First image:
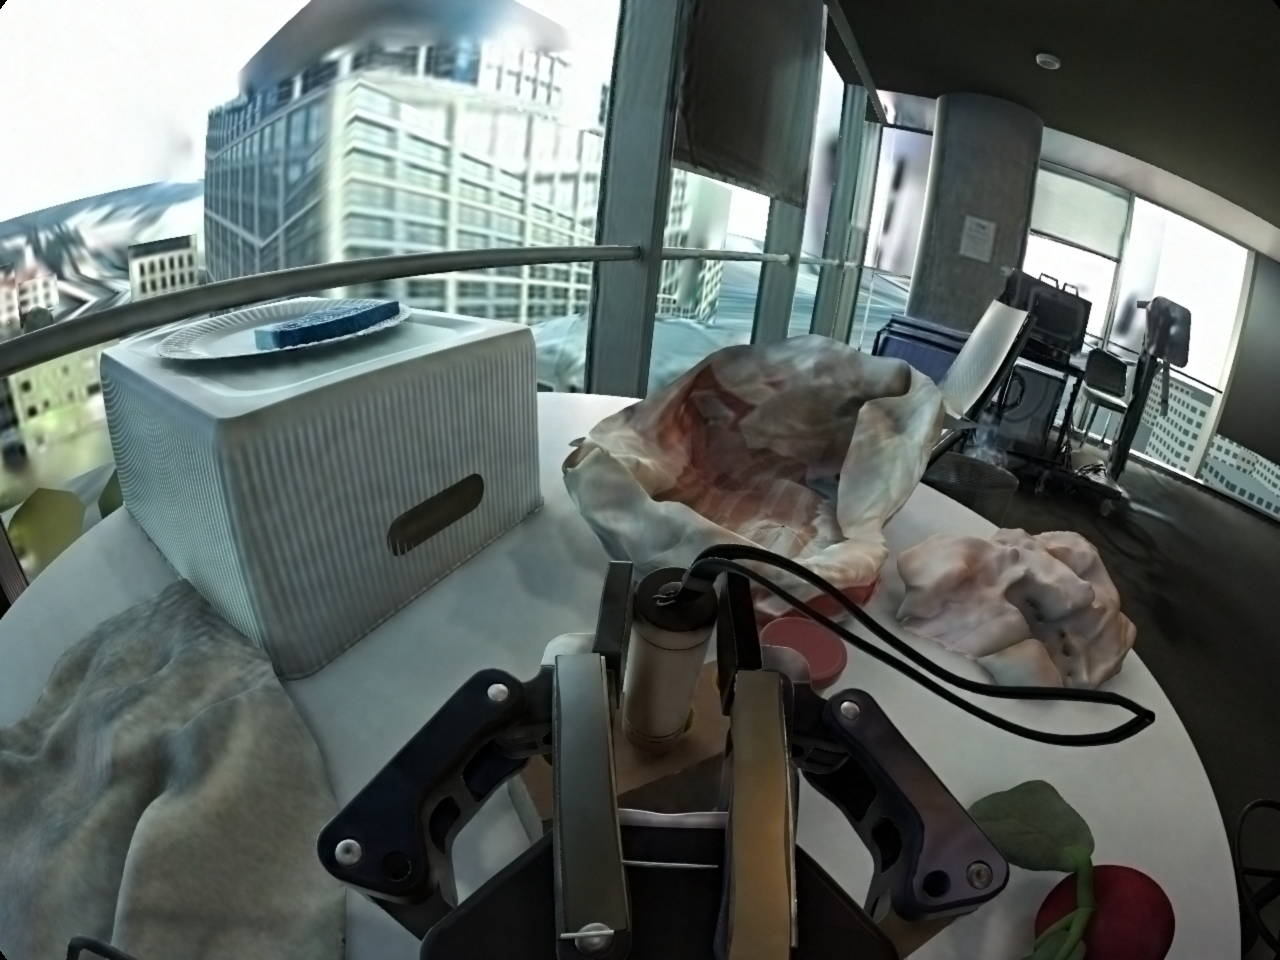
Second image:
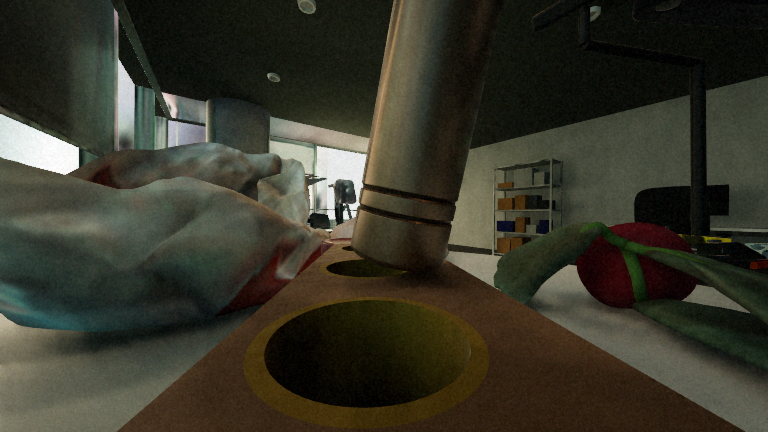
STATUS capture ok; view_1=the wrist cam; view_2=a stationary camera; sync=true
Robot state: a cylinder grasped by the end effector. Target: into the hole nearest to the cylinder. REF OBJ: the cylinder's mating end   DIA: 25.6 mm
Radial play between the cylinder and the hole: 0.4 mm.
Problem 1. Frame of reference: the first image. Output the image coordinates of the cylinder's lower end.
(652, 726)
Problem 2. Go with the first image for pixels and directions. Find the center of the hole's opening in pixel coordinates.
(664, 714)
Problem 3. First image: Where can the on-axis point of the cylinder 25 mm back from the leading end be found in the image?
(658, 698)
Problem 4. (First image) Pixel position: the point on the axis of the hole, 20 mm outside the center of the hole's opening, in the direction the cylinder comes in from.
(670, 684)
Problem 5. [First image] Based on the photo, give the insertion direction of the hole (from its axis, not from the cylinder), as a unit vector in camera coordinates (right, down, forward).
[-0.10, 0.89, 0.45]
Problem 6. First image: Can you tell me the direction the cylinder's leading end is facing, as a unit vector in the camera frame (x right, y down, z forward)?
[-0.06, 0.78, 0.63]
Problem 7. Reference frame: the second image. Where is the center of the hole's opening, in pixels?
(368, 266)
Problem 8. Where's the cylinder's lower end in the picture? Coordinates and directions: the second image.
(396, 254)
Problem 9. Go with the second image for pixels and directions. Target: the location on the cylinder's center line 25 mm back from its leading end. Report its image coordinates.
(414, 164)
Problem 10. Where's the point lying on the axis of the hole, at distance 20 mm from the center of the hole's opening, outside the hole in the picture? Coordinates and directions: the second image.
(369, 203)
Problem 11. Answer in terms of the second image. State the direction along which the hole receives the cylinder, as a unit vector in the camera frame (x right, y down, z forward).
[-0.01, 1.00, 0.00]
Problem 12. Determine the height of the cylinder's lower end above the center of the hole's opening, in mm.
5.4 mm
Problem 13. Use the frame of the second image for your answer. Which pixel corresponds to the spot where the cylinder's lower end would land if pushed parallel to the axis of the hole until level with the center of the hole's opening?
(395, 274)
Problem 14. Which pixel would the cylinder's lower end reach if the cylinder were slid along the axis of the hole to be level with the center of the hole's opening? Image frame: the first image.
(651, 734)
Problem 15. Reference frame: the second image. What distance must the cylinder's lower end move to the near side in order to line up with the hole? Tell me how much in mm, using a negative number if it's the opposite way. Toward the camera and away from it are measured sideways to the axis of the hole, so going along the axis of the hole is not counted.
-10.2
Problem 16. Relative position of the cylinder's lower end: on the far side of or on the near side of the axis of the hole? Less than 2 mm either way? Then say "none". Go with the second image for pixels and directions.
Near side
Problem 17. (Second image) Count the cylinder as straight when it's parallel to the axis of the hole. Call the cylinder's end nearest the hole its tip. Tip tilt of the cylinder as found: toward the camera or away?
As found, the tip is tilted 7° away from the camera.
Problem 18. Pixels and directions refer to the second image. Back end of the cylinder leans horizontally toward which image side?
Right
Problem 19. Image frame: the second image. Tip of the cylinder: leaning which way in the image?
Left
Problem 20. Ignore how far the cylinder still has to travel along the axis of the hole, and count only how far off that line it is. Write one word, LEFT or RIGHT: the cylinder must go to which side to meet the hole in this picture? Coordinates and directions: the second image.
LEFT
